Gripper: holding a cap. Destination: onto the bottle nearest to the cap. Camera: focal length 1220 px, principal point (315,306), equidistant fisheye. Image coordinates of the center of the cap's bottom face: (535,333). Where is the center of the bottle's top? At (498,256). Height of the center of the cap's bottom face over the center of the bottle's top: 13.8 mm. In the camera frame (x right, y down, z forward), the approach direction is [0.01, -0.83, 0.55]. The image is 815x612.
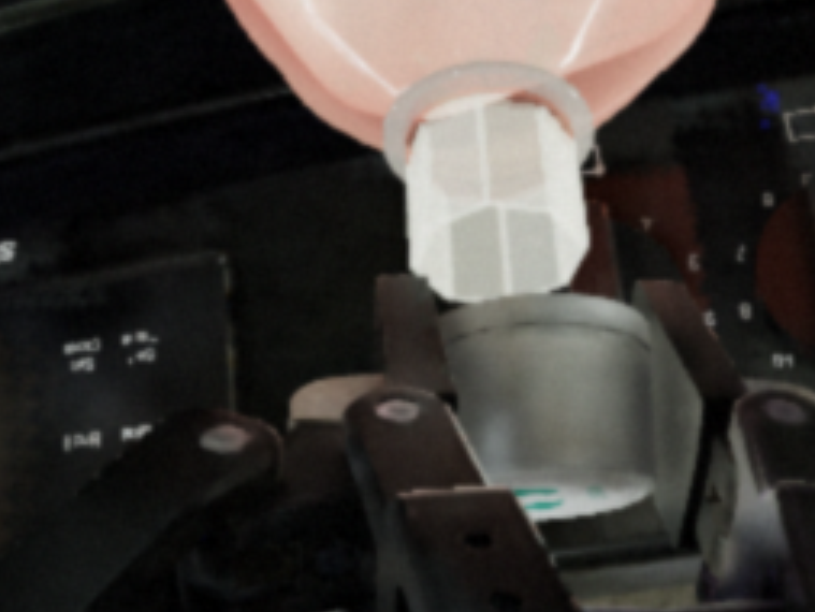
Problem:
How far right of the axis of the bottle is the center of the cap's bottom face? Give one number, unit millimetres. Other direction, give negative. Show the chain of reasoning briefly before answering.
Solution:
Leading end at (535,333), bottle at (498,256)
Gap along the axis ≈ 13.8 mm
Pushed straight on, it lands at (527,252)
Its miss has a component of 29.6 px right
Scale that way ≈ 6.91 px/mm
Offset = 29.6 / 6.91 = 4.3 mm
=> 4.3
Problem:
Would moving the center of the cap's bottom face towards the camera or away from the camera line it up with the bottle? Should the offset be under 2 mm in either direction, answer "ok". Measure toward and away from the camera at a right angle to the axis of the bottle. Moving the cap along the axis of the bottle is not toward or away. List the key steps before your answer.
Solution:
Leading end at (535,333), bottle at (498,256)
Gap along the axis ≈ 13.8 mm
Pushed straight on, it lands at (527,252)
Its miss has a component of 1.5 px towards the camera
Scale that way ≈ 4.04 px/mm
Offset = 1.5 / 4.04 = 0.4 mm
=> ok
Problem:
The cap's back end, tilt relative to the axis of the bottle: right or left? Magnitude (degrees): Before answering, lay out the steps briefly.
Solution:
Leading end at (535,333)
20 mm back along its center line: (543,475)
If it were straight, that would be at (547,464)
The difference has a component of 4.6 px left
At about 7.61 px/mm, that's 4.6 / 7.61 = 0.6 mm
Its back end leans asin(0.6 / 20) = 2° that way, so its leading end points right
=> left, 2°
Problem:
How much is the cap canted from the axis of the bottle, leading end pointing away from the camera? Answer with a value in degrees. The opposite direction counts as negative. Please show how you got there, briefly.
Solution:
If it were straight, the cap would be seen about 58° from end-on
It's seen about 69° from end-on
Its back end leans 69 - 58 = 11° away from the camera, so its leading end points towards the camera
=> -11
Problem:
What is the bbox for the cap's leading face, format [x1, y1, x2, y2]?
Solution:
[422, 289, 648, 371]
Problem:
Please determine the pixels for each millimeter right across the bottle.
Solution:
6.9
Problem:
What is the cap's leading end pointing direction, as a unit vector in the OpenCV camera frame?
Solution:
[0.01, -0.93, 0.38]
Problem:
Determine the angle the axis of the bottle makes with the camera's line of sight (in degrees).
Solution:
54°
